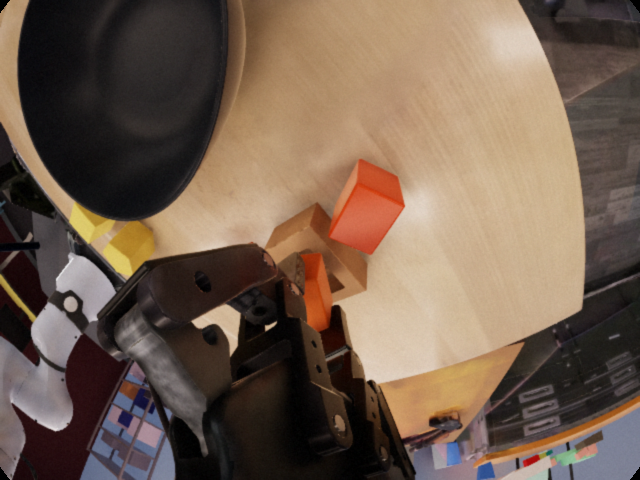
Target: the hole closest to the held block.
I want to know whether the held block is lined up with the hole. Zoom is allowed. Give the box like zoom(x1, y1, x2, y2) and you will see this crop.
zoom(240, 200, 390, 350)
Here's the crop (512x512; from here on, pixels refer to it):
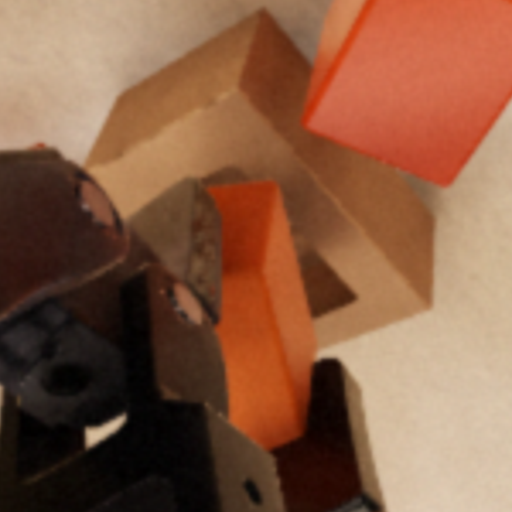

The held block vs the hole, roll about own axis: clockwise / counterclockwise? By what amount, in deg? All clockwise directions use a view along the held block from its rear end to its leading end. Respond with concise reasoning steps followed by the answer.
Across its leading end, its midline runs from [195, 278] to [299, 265]
Matched to the hole, that would run from [205, 294] to [290, 248]
So it's rolled about 24° clockwise
Answer: Clockwise, 24 deg

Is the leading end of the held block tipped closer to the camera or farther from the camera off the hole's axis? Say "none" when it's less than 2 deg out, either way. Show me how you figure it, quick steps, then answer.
If it were straight, the held block would be seen about 47° from end-on
It's seen about 36° from end-on
Its rear end leans 47 - 36 = 11° closer to the camera, so its leading end points farther from the camera
Answer: Farther

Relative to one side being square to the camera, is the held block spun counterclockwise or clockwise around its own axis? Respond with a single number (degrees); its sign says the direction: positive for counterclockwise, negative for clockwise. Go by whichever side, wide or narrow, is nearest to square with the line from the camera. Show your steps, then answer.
Across its leading end, its midline runs from [195, 278] to [299, 265]
Square to the camera, that would run from [194, 260] to [299, 283]
So it's rolled about 23° counterclockwise
Answer: 23

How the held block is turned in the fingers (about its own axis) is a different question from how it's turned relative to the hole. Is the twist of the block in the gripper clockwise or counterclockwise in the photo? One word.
clockwise

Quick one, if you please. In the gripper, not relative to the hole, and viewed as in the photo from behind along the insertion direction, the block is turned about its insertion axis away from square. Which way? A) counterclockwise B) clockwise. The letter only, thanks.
B

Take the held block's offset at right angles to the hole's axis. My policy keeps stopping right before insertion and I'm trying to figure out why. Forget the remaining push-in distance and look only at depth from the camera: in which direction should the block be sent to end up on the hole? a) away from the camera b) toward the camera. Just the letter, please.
a

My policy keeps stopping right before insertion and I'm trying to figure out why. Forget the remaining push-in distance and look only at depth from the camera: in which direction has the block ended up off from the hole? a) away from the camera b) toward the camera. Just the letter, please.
b

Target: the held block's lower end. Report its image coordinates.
[247, 272]

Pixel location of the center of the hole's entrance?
[252, 256]

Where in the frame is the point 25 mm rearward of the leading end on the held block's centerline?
[227, 362]

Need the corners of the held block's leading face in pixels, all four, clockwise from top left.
[168, 189], [277, 173], [319, 346], [220, 356]

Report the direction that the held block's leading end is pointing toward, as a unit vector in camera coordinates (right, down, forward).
[0.10, -0.44, 0.89]

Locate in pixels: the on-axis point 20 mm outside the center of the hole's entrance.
[233, 334]

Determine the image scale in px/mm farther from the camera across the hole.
3.6

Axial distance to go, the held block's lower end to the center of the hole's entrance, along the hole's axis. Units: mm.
12.3 mm

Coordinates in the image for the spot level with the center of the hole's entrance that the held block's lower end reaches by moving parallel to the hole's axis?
[258, 225]

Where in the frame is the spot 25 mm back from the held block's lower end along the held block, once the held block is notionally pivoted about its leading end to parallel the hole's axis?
[219, 382]

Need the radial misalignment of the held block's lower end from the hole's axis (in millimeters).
8.5 mm
